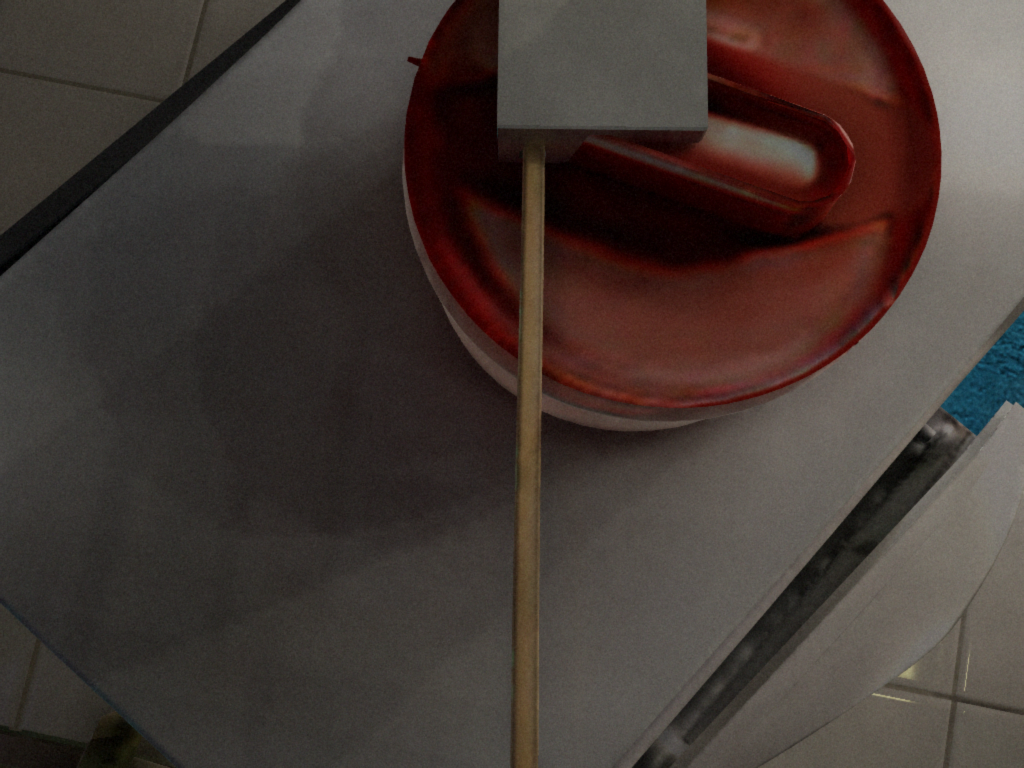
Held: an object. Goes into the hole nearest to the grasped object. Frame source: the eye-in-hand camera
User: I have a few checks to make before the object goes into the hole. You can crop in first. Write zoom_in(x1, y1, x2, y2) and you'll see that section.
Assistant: zoom_in(460, 110, 650, 300)
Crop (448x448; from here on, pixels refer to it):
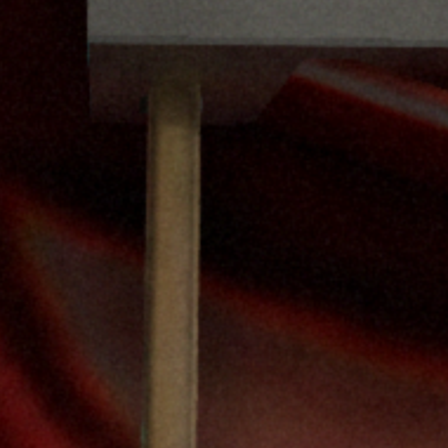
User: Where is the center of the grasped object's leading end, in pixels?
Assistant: (174, 89)
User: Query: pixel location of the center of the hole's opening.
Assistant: (170, 104)
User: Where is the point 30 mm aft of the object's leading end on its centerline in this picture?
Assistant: (170, 399)
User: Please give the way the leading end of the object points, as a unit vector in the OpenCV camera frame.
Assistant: [0.02, -0.96, 0.26]
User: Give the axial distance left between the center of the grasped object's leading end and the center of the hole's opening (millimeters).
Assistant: 1.2 mm
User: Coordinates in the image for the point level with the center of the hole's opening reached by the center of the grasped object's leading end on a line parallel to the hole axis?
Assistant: (174, 77)
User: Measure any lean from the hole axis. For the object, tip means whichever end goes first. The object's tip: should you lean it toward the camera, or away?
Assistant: toward
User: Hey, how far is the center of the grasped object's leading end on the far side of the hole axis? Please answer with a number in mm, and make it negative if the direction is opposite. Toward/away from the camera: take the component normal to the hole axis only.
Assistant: -6.3
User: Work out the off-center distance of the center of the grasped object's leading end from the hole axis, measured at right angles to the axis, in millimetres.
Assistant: 6.3 mm
